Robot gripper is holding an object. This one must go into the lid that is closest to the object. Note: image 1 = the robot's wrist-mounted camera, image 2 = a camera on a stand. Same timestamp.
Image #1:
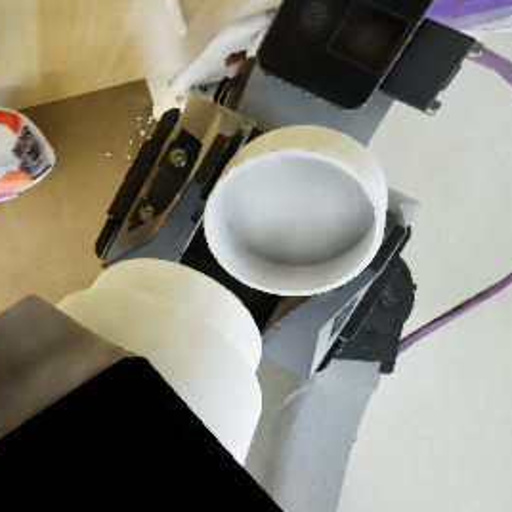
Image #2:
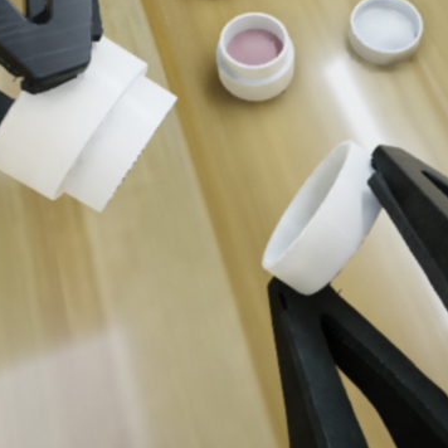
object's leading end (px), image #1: (170, 330)
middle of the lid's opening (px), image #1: (286, 230)
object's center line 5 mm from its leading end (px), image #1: (158, 352)
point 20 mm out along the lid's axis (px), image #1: (265, 292)
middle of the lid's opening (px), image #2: (306, 201)
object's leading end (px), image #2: (140, 153)
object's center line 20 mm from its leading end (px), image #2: (57, 103)
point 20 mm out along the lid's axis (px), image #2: (232, 149)
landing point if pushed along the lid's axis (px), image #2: (273, 245)
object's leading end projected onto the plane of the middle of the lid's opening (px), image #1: (226, 216)
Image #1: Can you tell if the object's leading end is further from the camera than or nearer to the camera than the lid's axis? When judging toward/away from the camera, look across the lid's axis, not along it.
further
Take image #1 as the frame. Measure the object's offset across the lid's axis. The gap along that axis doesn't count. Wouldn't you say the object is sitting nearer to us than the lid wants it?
No
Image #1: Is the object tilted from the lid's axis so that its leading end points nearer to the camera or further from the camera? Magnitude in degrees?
nearer, 4.0 degrees
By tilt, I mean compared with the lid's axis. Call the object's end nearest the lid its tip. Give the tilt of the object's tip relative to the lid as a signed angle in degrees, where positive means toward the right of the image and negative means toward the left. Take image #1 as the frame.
+1.9°
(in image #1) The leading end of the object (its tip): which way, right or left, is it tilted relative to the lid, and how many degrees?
Right, 1.9°
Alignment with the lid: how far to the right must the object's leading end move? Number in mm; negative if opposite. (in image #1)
12.0
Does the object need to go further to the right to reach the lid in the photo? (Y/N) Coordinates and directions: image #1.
Y
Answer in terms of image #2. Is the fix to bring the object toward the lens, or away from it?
Toward the lens, 2.4 mm.
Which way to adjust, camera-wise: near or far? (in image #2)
Near.
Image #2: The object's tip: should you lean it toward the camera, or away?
toward
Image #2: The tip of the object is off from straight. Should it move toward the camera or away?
toward
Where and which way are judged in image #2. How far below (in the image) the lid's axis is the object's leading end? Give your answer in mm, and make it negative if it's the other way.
11.8
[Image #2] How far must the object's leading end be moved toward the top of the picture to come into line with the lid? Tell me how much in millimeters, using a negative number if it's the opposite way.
11.8
